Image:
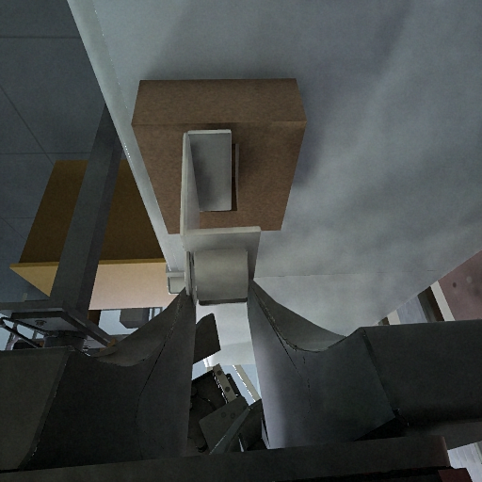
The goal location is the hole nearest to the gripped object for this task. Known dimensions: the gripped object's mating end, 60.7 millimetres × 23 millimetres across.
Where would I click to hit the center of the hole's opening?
(219, 182)
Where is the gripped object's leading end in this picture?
(210, 174)
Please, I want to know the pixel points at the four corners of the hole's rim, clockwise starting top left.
(194, 144), (239, 143), (237, 211), (204, 212)
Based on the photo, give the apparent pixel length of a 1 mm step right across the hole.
1.6
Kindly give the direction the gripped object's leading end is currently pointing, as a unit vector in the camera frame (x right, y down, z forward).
[-0.08, -0.85, 0.52]
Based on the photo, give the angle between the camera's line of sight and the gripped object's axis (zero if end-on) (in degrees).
46
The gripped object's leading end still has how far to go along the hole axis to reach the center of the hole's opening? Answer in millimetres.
13 mm
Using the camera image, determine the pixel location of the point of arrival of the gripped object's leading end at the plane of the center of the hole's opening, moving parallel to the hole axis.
(210, 158)
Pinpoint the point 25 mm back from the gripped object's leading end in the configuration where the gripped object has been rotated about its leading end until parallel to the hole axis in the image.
(211, 209)
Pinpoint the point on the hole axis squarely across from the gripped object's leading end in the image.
(219, 197)
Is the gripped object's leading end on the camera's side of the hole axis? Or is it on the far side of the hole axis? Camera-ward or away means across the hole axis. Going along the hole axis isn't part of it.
Camera's side
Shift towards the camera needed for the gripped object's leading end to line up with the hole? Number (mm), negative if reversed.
-20
